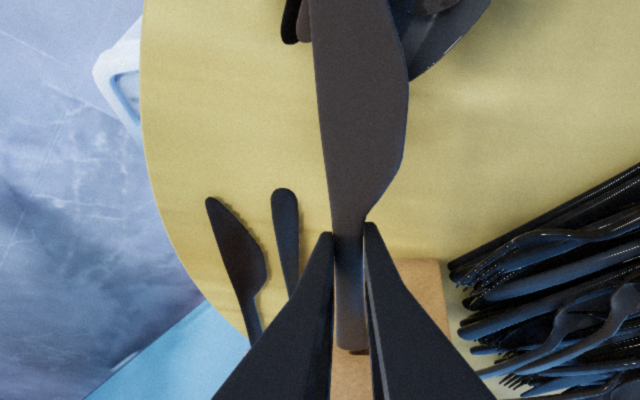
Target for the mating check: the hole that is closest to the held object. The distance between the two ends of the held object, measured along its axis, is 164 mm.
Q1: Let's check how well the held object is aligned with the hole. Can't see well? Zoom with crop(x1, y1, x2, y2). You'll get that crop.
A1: crop(270, 270, 380, 380)
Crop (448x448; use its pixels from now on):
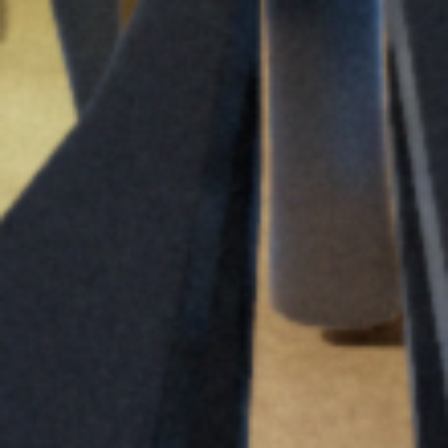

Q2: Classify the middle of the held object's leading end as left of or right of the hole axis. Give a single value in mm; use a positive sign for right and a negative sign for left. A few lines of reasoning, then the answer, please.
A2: Leading end at (337, 309), hole at (388, 325)
Gap along the axis ≈ 8.6 mm
Pushed straight in, it lands at (339, 343)
Its miss has a component of 49.4 px left
Scale that way ≈ 9.6 px/mm
Offset = 49.4 / 9.6 = 5.1 mm
=> -5.1

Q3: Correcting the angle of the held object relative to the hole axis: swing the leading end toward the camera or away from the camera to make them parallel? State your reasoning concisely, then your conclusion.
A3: If it were straight, the held object would be seen about 23° from end-on
It's seen about 27° from end-on
Its back end leans 27 - 23 = 4° away from the camera, so its leading end points toward the camera
=> away

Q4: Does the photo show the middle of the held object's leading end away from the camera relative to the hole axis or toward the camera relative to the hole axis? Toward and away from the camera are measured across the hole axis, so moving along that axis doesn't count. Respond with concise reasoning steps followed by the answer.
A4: Leading end at (337, 309), hole at (388, 325)
Gap along the axis ≈ 8.6 mm
Pushed straight in, it lands at (339, 343)
Its miss has a component of 18.9 px toward the camera
Scale that way ≈ 9.3 px/mm
Offset = 18.9 / 9.3 = 2.0 mm
=> toward

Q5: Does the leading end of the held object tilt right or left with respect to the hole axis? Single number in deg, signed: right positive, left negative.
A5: 0
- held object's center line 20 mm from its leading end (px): (334, 208)
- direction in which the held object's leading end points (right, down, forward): [0.07, 0.69, 0.72]
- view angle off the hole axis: 22°
